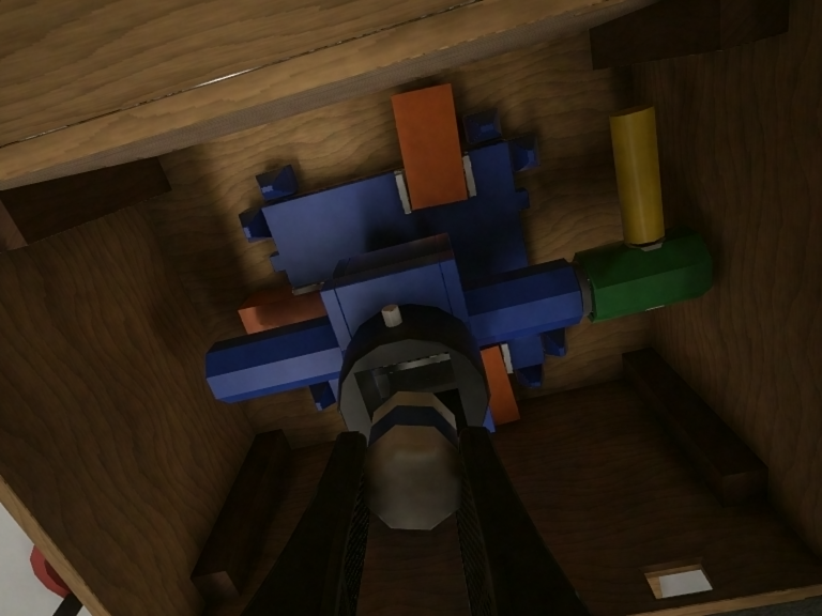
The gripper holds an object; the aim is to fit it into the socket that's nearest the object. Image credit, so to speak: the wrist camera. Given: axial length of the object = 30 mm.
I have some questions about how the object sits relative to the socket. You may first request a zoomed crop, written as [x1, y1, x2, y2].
[260, 320, 530, 590]
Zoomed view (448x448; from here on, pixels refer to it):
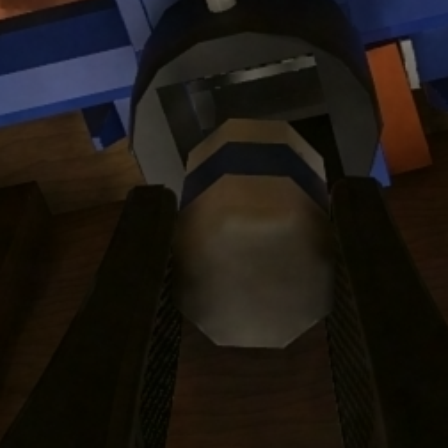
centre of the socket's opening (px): (255, 140)
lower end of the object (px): (254, 173)
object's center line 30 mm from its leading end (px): (253, 287)
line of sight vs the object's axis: 29°
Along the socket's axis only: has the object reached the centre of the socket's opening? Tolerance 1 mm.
no
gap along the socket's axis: 9 mm
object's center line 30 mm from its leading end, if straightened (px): (255, 313)
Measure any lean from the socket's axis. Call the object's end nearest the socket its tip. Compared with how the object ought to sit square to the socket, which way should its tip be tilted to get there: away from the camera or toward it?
Toward it
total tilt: 8°
